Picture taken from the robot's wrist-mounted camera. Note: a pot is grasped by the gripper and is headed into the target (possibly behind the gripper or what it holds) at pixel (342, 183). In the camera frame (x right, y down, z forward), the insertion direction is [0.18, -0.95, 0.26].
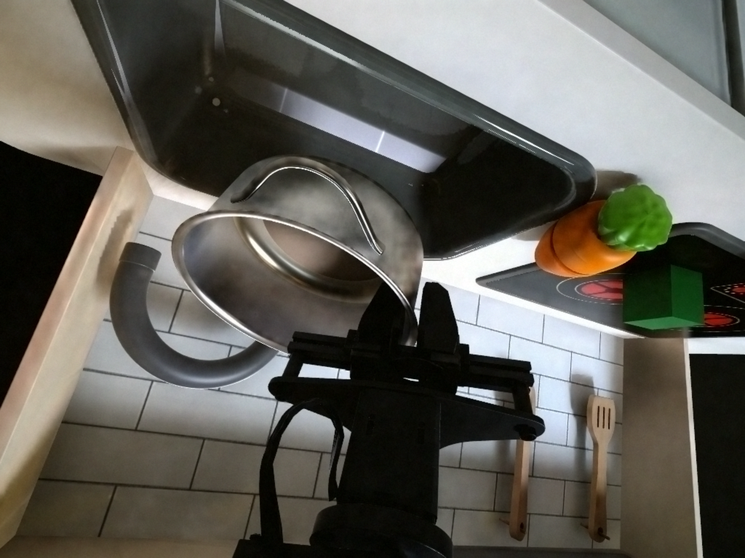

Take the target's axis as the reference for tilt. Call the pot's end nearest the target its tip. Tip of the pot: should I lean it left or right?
Left.
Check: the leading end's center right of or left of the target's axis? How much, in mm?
Left, 1 mm
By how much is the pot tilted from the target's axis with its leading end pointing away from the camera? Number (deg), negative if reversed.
20
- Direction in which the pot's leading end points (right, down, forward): [0.27, -0.77, 0.58]
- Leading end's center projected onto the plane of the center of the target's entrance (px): [341, 182]
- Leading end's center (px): [329, 234]
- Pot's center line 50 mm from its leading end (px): [295, 304]
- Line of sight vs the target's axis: 62°
